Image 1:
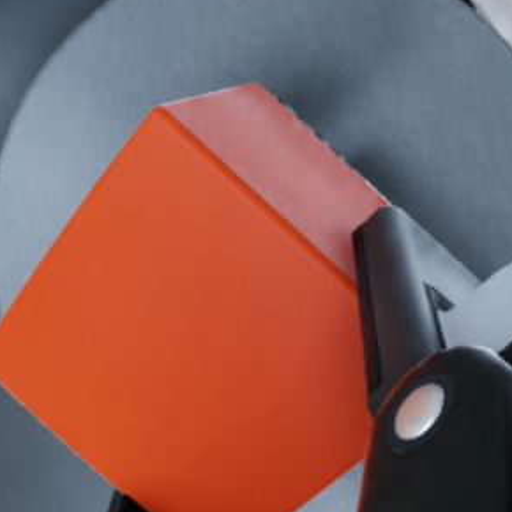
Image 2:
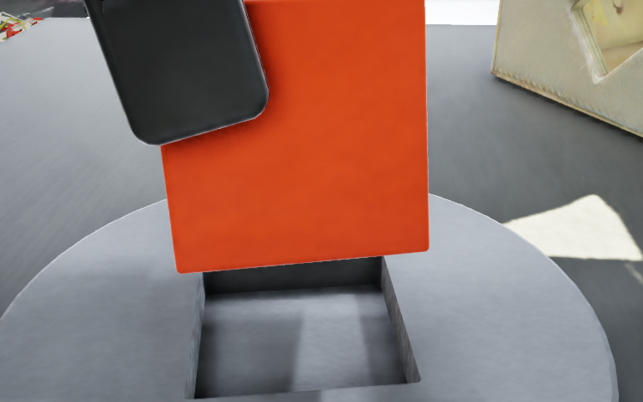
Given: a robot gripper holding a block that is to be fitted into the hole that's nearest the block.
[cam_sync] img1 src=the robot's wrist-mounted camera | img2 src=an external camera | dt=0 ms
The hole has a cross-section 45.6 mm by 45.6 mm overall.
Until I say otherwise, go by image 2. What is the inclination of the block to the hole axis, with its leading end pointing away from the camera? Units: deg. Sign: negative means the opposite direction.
-15
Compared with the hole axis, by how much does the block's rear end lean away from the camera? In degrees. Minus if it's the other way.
15
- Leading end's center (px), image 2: x=297, y=227
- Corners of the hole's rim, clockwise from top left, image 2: x=200, y=259, x=381, y=249, x=422, y=382, x=182, y=399
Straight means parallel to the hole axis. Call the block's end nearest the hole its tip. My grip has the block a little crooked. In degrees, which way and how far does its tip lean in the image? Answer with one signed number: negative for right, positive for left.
-2°
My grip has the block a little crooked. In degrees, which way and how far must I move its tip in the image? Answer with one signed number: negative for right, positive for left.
2°
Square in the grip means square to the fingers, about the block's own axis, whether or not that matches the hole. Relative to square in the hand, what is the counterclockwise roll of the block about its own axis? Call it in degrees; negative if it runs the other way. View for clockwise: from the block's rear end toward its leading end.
1
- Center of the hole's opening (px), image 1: x=279, y=250
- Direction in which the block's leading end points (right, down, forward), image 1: [0.17, -0.31, 0.94]
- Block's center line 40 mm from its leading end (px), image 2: x=282, y=24
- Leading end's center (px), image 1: x=268, y=259
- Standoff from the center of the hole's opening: 22.2 mm
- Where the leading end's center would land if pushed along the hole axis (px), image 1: x=275, y=249
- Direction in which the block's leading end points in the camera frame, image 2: [0.06, 0.96, 0.26]
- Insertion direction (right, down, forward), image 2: [0.01, 0.87, 0.50]
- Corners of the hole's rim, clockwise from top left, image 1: x=276, y=94, x=434, y=247, x=283, y=400, x=127, y=253
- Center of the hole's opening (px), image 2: x=297, y=313
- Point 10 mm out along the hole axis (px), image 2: x=296, y=276
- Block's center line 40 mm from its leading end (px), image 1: x=195, y=361
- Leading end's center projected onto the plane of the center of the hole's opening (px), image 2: x=300, y=311
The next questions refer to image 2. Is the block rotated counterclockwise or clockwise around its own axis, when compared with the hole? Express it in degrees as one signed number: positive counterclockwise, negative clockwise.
1
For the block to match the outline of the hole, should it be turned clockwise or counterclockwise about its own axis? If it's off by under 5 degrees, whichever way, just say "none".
none
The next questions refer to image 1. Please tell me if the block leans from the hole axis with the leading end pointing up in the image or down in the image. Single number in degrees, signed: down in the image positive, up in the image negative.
-12
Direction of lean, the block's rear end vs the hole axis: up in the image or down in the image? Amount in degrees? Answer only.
Down, 12 degrees
